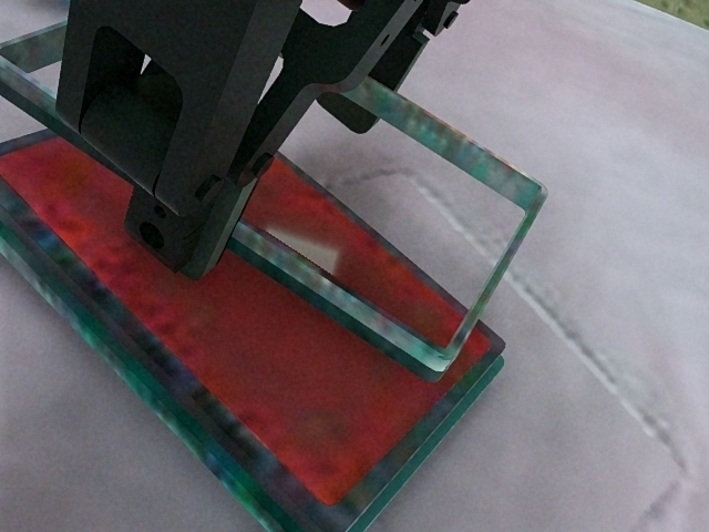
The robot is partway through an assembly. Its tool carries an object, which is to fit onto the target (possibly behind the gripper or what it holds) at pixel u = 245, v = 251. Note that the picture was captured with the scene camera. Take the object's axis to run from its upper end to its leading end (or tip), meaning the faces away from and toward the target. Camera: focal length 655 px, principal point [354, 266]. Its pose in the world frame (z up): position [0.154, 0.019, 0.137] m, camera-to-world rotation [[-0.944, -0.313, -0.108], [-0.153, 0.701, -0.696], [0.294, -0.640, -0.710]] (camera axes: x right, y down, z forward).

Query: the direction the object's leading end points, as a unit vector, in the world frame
[0.01, -0.01, -1.00]
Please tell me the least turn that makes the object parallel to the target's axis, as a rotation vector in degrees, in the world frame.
[1, 0, 0]
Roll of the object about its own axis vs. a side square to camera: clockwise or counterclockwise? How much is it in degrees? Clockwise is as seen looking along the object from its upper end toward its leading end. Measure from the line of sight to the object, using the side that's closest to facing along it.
Clockwise, 23 degrees
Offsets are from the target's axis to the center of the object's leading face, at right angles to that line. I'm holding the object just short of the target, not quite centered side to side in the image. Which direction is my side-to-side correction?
Leftward.
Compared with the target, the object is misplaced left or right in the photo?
Right
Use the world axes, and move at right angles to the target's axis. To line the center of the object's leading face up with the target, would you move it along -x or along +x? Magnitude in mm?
+x, 1.6 mm
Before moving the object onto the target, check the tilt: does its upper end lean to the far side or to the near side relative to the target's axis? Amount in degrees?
Near side, 1 degree
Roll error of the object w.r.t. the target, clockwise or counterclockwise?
Counterclockwise
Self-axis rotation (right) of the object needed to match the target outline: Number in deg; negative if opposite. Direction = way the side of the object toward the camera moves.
-10
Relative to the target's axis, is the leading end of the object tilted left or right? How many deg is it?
0 degrees
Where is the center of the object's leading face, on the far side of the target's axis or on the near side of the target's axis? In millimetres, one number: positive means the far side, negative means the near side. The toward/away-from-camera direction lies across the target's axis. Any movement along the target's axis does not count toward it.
30.3
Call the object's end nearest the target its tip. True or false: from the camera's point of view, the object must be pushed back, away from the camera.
False
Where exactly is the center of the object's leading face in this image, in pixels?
[288, 153]
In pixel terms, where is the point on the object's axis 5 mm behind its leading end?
[292, 139]
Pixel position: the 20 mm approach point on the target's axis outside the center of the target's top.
[261, 192]
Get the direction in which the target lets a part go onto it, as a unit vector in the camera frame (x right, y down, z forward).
[-0.29, 0.64, 0.71]
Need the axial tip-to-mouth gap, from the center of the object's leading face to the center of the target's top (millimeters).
8.8 mm
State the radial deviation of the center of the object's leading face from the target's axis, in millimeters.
30.5 mm
